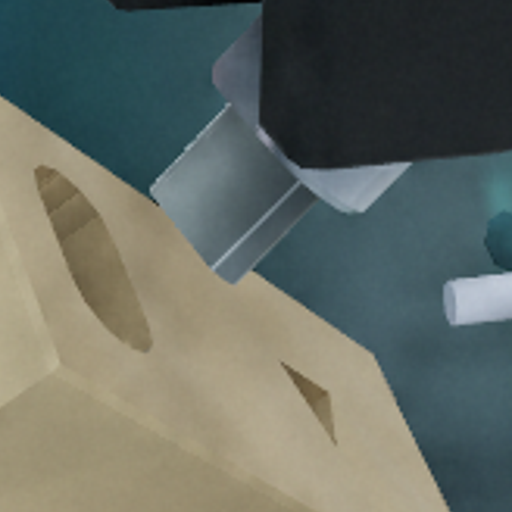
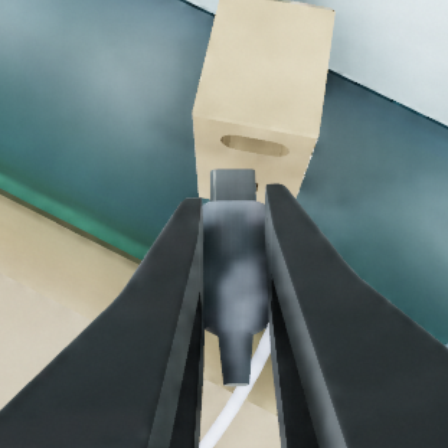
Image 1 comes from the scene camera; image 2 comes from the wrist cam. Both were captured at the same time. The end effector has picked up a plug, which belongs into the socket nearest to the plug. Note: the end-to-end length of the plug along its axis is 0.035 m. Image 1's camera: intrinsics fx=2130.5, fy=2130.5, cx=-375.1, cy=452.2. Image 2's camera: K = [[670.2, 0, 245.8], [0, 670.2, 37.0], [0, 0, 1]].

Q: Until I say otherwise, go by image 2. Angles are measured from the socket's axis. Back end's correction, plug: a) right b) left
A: b

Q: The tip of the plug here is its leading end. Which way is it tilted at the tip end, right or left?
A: left

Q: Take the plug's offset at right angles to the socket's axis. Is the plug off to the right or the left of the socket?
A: It's off to the left.

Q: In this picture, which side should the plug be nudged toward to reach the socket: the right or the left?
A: It should be nudged toward the right.

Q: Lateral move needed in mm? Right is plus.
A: 3 mm

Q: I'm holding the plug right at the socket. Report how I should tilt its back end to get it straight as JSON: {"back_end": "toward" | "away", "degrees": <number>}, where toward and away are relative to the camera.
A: {"back_end": "away", "degrees": 5}

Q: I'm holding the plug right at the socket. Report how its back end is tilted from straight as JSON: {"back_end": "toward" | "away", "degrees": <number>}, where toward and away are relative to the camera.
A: {"back_end": "toward", "degrees": 5}

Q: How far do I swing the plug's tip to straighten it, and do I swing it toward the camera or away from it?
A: 5°, toward the camera
